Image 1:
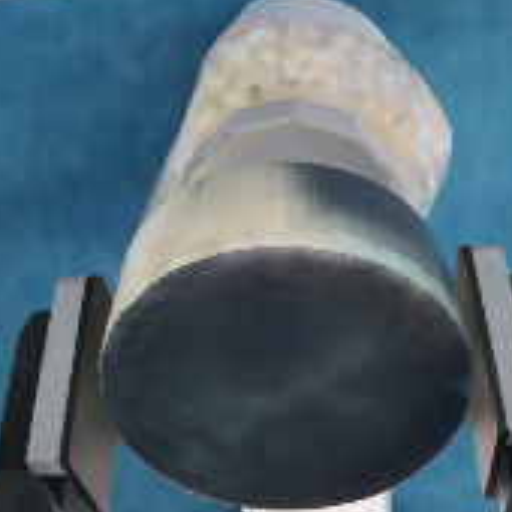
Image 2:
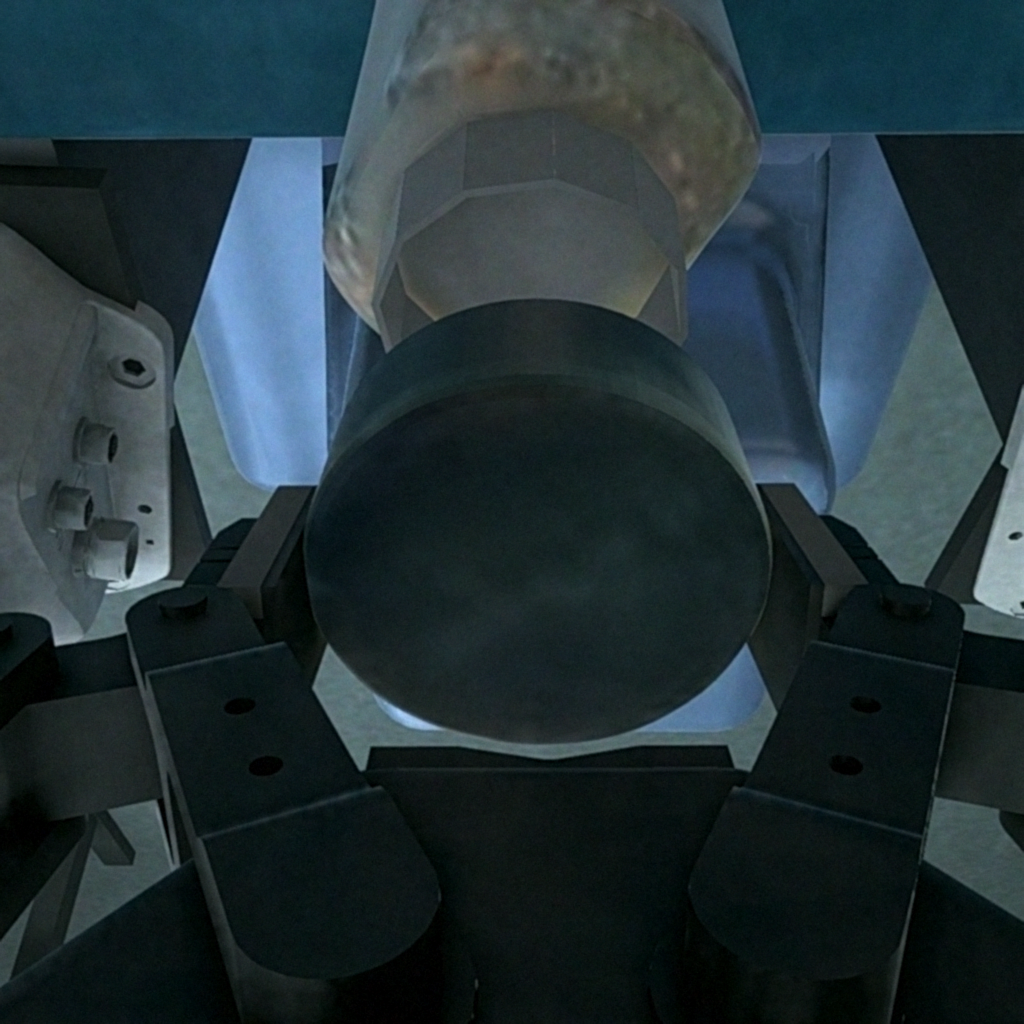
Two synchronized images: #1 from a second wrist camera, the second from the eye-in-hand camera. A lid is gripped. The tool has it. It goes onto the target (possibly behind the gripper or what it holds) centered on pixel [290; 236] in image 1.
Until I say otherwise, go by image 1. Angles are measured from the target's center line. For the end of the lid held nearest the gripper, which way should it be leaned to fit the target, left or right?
left

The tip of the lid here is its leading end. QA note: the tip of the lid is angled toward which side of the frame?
Left

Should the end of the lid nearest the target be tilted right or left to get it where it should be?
right

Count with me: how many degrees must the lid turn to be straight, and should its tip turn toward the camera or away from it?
14 degrees, away from the camera.

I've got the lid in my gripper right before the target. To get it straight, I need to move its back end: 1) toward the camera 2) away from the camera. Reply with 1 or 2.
1

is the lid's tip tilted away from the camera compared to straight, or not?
no
